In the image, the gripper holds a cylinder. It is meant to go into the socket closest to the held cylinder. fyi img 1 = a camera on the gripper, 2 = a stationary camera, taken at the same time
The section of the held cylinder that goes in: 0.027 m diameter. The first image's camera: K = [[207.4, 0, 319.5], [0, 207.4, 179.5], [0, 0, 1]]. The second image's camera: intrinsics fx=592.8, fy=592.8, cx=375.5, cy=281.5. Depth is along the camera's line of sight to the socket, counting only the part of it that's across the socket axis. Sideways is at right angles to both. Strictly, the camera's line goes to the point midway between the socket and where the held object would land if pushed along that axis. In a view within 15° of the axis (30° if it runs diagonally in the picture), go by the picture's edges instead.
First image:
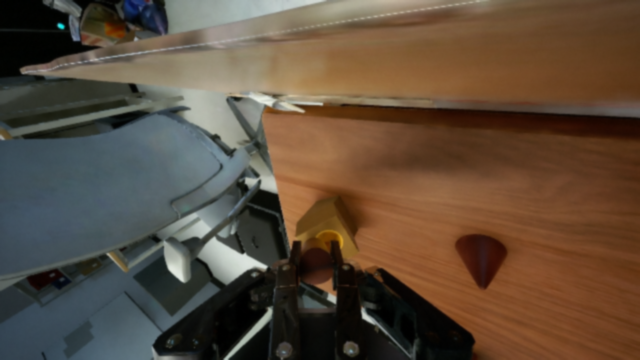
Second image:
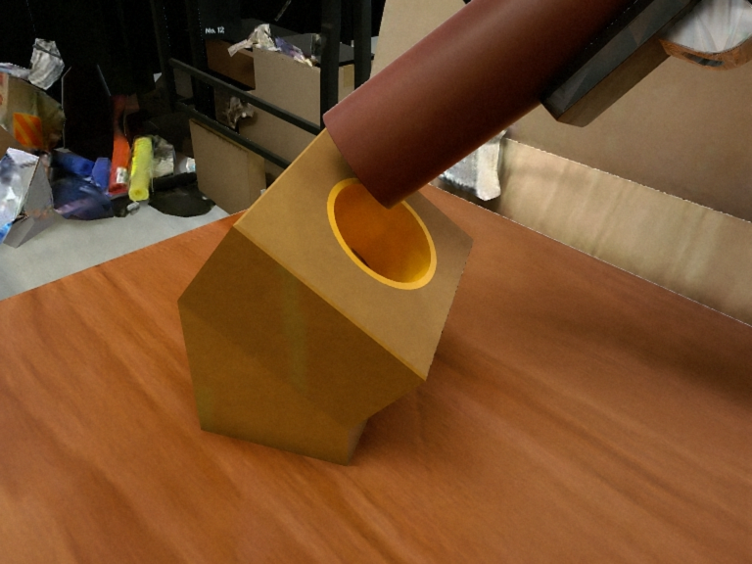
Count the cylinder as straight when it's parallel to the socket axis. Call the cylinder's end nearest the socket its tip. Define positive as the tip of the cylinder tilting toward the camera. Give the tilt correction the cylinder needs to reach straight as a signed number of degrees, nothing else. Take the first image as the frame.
27
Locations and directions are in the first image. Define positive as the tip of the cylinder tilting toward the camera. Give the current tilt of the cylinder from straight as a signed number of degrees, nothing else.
-27
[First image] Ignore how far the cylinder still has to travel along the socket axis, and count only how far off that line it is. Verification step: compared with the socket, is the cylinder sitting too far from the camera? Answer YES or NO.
YES
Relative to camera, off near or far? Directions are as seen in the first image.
Far
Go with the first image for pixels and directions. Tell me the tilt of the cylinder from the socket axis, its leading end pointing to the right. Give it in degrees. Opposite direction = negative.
-3
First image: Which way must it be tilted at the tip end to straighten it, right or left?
right
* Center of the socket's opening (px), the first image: (328, 242)
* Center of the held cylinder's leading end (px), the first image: (314, 250)
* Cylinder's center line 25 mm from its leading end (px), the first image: (314, 255)
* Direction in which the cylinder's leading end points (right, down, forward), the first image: [-0.05, 0.15, 0.99]
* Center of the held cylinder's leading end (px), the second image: (357, 162)
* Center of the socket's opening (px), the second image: (384, 231)
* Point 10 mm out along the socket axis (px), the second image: (409, 207)
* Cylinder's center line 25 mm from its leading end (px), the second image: (446, 98)
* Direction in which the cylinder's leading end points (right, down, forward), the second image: [-0.81, 0.54, 0.23]
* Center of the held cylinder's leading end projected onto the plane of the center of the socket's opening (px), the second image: (341, 180)
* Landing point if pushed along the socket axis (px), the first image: (314, 246)
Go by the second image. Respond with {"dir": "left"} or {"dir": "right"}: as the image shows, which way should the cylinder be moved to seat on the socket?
{"dir": "right"}
